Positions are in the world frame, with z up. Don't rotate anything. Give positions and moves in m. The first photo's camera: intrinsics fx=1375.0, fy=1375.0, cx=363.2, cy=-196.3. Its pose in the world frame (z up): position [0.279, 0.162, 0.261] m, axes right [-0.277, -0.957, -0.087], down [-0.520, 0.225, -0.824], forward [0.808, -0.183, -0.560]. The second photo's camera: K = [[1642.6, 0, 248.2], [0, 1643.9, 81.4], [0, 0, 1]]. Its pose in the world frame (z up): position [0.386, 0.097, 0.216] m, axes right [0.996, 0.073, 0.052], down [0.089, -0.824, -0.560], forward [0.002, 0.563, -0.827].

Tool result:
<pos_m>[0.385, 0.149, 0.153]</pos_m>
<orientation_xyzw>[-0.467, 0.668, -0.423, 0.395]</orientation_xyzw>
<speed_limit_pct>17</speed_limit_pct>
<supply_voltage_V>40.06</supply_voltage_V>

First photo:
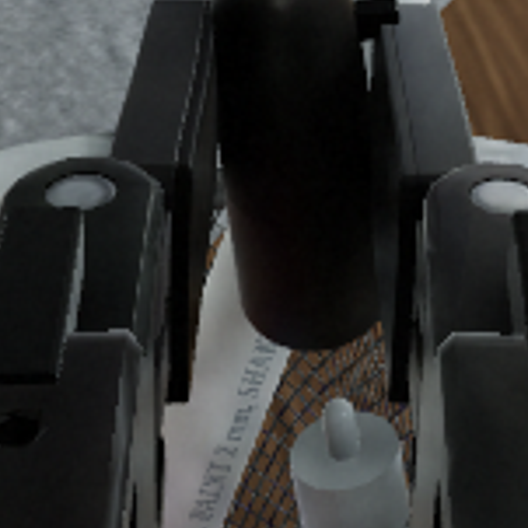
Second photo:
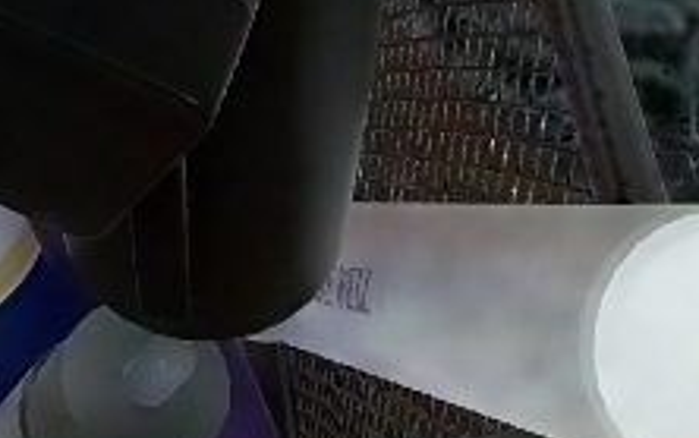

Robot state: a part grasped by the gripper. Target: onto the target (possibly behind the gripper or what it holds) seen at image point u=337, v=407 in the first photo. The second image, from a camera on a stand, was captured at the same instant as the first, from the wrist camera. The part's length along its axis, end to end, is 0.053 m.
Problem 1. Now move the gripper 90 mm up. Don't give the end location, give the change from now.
[0.000, 0.000, 0.090]
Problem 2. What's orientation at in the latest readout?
[-0.467, 0.668, -0.423, 0.395]
